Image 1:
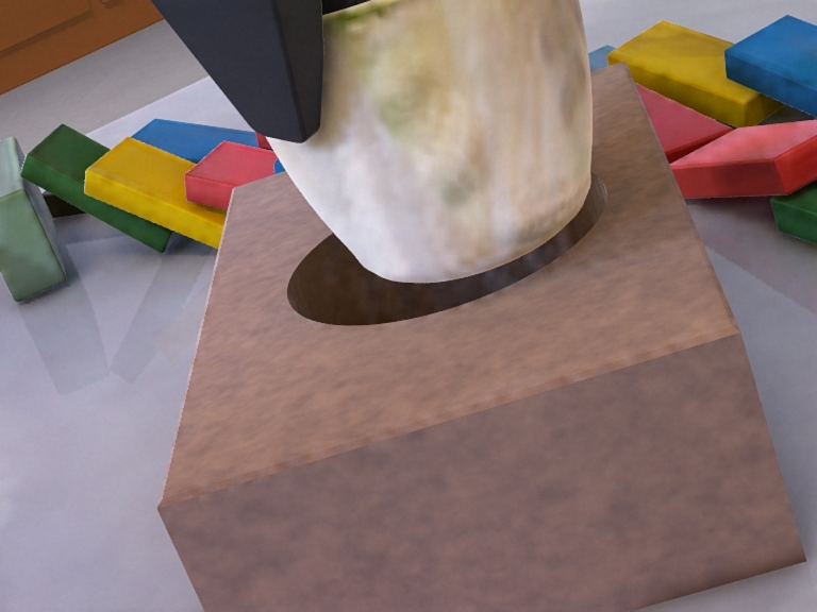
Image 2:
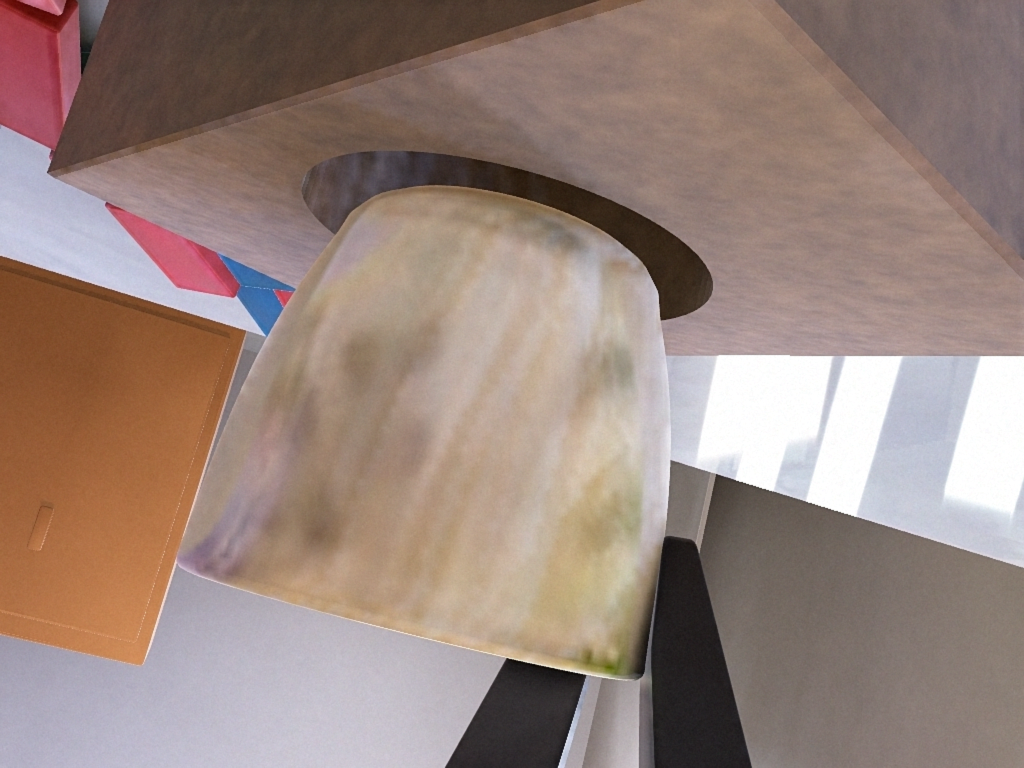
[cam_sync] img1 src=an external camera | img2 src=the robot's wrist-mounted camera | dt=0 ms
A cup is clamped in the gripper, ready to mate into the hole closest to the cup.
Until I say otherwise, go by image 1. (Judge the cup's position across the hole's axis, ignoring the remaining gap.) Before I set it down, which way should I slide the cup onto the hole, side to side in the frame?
Left
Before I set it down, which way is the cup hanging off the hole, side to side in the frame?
Right
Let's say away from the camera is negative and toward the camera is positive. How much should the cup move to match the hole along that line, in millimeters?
-8.6 mm
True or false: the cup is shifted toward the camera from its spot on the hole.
True
